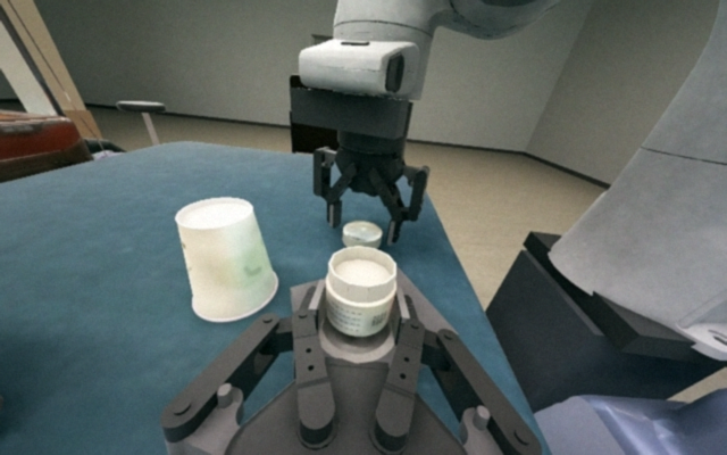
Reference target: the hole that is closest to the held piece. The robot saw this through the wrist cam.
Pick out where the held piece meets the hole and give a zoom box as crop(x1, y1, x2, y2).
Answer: crop(300, 230, 440, 370)
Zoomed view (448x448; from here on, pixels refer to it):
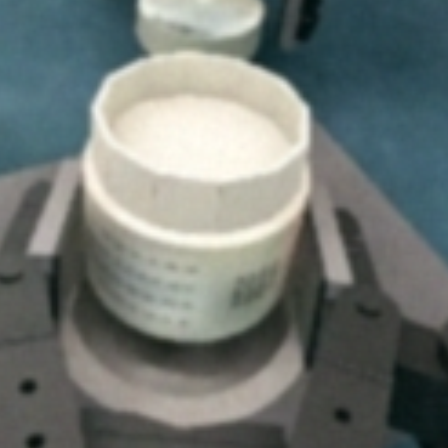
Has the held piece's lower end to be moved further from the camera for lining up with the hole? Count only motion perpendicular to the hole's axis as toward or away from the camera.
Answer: No
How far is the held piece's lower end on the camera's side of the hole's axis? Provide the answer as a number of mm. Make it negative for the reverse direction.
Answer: -5.6
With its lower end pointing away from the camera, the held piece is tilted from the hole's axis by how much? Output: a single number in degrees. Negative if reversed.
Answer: -6
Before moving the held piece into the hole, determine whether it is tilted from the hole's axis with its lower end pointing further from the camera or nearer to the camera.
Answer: Nearer
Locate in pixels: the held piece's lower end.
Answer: (186, 257)
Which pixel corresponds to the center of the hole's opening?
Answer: (182, 284)
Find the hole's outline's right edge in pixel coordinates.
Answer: (293, 300)
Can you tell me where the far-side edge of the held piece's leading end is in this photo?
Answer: (195, 190)
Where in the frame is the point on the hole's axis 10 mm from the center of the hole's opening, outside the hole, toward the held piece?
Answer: (185, 257)
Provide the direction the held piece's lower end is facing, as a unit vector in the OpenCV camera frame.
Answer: [-0.09, 0.90, 0.43]
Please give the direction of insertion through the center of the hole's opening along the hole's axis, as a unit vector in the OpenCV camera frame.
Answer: [-0.10, 0.85, 0.52]
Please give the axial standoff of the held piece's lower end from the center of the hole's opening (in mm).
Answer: 2.9
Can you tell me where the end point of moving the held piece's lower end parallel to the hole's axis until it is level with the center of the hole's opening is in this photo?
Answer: (185, 265)
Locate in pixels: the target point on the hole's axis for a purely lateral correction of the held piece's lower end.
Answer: (183, 277)
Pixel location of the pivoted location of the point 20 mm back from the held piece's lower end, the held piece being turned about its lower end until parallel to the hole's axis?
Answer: (194, 200)
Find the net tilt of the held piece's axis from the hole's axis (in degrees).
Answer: 6
